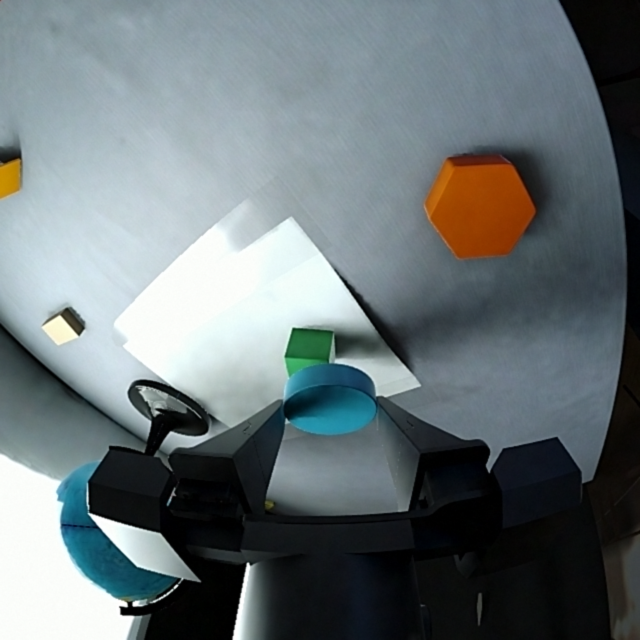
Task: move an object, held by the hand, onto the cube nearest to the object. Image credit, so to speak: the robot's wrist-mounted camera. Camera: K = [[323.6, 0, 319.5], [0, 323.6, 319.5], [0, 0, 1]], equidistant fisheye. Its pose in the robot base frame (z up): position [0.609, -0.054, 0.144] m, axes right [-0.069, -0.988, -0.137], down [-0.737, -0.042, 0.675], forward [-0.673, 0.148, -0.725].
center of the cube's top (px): [308, 373]
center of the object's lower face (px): [330, 391]
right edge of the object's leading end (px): [374, 394]
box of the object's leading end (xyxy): [284, 362, 374, 415]
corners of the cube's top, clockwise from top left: [282, 357], [329, 360], [331, 388], [289, 384]
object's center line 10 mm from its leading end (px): [330, 406]
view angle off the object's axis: 54°
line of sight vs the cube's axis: 53°
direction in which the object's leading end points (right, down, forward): [0.02, -0.66, 0.75]
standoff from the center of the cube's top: 13.4 mm
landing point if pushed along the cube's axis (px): [332, 373]
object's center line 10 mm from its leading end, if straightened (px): [327, 406]
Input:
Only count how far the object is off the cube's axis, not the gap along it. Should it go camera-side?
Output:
No.
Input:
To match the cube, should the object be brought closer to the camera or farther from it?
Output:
Farther
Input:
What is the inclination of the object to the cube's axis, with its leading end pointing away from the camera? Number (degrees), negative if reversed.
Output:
2
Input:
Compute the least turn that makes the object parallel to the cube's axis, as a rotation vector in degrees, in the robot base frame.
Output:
[-7, -1, 0]
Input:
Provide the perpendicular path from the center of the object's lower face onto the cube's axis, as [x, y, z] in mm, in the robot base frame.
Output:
[-1.6, 15.0, 0.0]
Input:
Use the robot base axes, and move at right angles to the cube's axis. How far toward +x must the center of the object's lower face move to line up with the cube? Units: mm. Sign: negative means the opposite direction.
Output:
-1.6
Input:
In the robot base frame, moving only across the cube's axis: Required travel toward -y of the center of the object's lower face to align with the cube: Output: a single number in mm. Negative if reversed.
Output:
-15.0
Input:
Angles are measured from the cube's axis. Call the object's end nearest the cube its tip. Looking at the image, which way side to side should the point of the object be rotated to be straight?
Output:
Right
